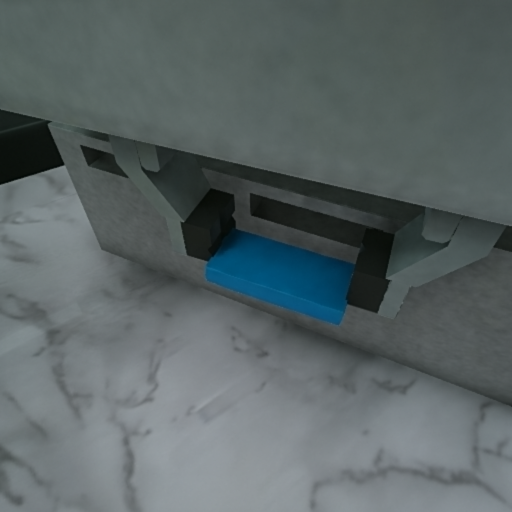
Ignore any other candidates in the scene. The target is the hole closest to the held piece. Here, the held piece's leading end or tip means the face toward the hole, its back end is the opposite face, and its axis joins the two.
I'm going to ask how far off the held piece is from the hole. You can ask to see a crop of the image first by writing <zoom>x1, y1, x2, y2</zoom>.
<zoom>140, 90, 390, 340</zoom>
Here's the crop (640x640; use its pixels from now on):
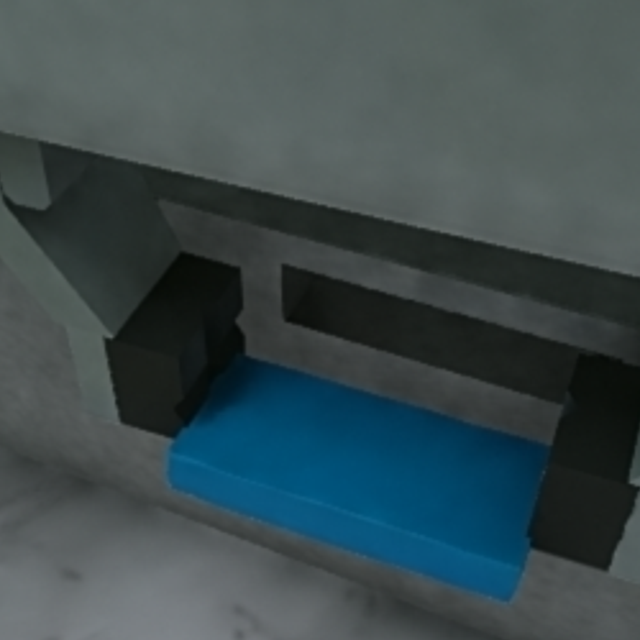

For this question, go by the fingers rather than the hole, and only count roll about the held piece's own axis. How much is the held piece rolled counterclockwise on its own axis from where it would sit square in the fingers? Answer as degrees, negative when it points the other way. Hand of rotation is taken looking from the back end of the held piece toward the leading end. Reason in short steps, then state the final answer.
Across its leading end, its midline runs from (233, 369) to (553, 465)
Square in the fingers, that would run from (233, 372) to (554, 462)
So it's rolled about 2° clockwise
=> -2

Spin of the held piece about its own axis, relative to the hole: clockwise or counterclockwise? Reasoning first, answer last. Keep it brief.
Across its leading end, its midline runs from (233, 369) to (553, 465)
Matched to the hole, that would run from (233, 374) to (554, 461)
So it's rolled about 2° clockwise
=> clockwise

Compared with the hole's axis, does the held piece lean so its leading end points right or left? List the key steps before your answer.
Leading end at (386, 415)
10 mm back along its center line: (361, 469)
If it were straight, that would be at (356, 469)
The difference has a component of 4.7 px right
At about 8.23 px/mm, that's 4.7 / 8.23 = 0.6 mm
Its back end leans asin(0.6 / 10) = 3° that way, so its leading end points left
=> left

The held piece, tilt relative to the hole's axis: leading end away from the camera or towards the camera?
away

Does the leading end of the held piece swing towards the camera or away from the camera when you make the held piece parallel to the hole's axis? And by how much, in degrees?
2° towards

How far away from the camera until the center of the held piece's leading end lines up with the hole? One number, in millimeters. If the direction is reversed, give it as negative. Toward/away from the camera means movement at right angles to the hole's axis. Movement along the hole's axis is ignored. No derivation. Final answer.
-4.0

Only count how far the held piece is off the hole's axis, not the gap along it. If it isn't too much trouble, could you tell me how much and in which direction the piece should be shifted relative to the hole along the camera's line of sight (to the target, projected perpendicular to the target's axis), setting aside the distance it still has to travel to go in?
4.0 mm toward the camera

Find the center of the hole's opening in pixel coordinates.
(439, 338)

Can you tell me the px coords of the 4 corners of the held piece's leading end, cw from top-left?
(233, 350), (559, 447), (547, 484), (233, 388)

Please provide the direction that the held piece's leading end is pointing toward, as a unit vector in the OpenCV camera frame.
[0.37, -0.66, 0.65]

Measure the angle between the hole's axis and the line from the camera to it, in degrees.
43

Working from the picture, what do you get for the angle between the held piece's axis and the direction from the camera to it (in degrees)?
46

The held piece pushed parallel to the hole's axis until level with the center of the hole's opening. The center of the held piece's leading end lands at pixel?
(422, 354)

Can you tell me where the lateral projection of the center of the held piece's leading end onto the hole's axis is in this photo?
(404, 401)
